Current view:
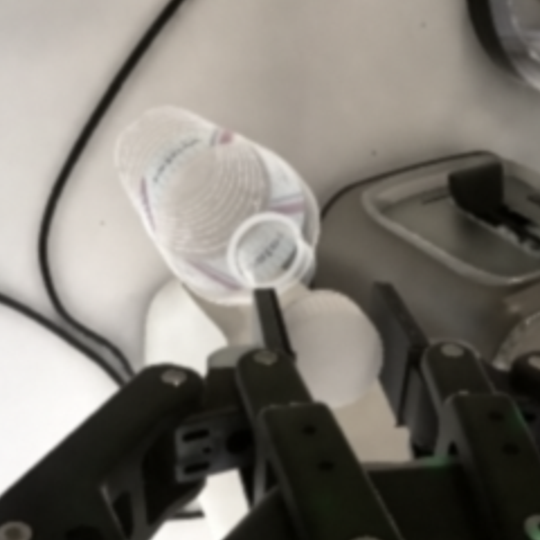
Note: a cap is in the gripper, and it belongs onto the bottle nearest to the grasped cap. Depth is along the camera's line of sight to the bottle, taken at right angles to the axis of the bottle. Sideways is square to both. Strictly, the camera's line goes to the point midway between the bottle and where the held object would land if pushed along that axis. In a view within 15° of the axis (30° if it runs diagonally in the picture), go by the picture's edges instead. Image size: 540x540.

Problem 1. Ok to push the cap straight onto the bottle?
No. Swing the cap's rear end 4 degrees right and 17 degrees to the far side, pivoting on its leading end. Move the cap 7.0 mm right and 0.6 mm to the near side. Then guide it straight on.
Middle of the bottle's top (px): [284, 269]
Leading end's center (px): [319, 338]
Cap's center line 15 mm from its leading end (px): [330, 357]
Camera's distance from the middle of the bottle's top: 20.8 cm
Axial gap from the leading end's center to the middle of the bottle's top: 38.3 mm
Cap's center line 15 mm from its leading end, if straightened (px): [343, 364]
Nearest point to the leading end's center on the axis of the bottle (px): [336, 319]
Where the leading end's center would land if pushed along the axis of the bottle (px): [270, 285]
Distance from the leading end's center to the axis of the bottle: 7.0 mm
